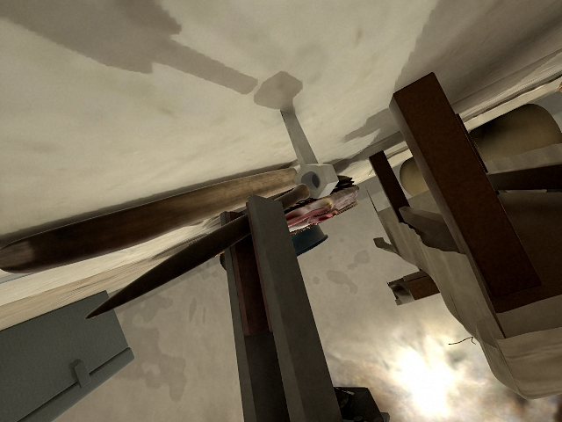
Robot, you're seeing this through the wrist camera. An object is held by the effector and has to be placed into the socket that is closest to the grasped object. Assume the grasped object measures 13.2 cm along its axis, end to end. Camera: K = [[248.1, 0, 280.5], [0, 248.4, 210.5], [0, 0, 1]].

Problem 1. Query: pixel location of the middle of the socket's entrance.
(310, 181)
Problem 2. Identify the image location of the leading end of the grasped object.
(303, 191)
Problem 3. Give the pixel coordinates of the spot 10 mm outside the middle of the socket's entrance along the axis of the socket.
(303, 182)
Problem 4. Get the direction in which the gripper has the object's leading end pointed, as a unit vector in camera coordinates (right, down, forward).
[0.47, -0.30, 0.83]
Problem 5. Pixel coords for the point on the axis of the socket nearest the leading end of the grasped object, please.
(305, 182)
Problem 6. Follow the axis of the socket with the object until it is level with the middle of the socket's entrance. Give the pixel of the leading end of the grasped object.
(307, 190)
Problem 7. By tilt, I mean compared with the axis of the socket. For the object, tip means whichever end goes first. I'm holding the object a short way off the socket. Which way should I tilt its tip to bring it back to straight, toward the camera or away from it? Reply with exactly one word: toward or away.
toward
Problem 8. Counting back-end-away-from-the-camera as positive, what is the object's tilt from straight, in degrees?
-2 degrees
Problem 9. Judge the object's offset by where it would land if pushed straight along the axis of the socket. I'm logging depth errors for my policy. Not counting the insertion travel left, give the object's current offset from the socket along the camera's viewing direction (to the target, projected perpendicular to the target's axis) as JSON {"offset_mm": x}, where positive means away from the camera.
{"offset_mm": 3}
